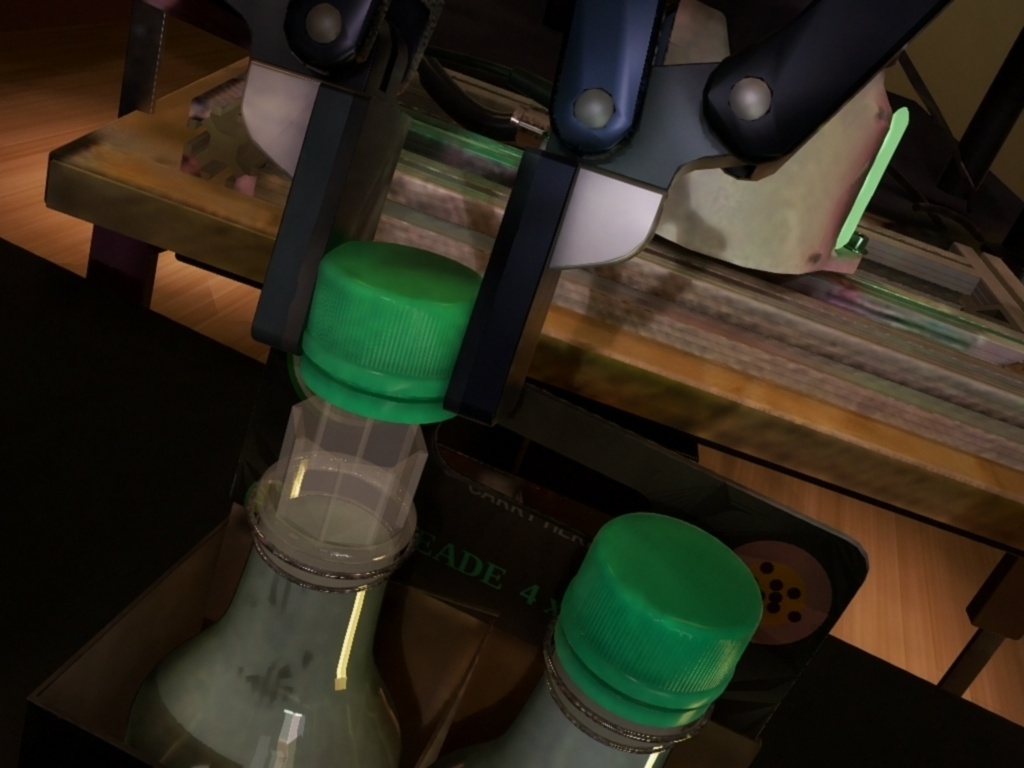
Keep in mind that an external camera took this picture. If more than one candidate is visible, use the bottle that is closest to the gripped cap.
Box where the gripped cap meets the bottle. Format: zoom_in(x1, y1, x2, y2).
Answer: zoom_in(150, 210, 490, 550)
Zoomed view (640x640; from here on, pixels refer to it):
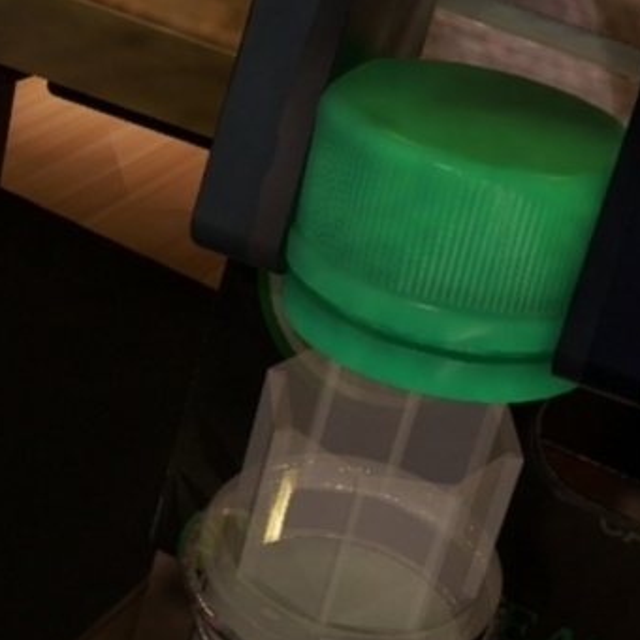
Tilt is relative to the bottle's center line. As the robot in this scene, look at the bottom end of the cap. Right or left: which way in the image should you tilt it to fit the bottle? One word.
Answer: left
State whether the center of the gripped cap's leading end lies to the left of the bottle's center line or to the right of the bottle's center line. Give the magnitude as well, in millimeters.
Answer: Right, 1.4 mm
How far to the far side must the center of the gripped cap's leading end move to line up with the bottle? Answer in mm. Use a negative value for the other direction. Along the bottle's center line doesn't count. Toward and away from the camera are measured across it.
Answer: -4.0
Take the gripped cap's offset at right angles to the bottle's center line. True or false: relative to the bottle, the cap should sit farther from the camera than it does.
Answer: False
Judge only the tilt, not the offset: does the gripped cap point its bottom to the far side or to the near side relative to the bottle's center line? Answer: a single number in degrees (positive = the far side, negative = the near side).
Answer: -6
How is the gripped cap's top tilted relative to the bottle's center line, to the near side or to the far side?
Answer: Far side
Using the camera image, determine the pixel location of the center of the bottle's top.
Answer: (396, 414)
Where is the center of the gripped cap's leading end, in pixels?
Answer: (441, 327)
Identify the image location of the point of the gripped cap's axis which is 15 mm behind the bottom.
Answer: (481, 150)
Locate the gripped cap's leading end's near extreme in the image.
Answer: (419, 394)
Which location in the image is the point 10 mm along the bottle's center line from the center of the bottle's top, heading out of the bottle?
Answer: (428, 308)
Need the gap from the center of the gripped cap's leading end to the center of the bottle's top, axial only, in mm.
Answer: 6.4 mm
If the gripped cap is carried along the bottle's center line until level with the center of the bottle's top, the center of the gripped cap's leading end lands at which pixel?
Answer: (420, 393)
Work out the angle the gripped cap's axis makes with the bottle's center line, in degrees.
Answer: 7°
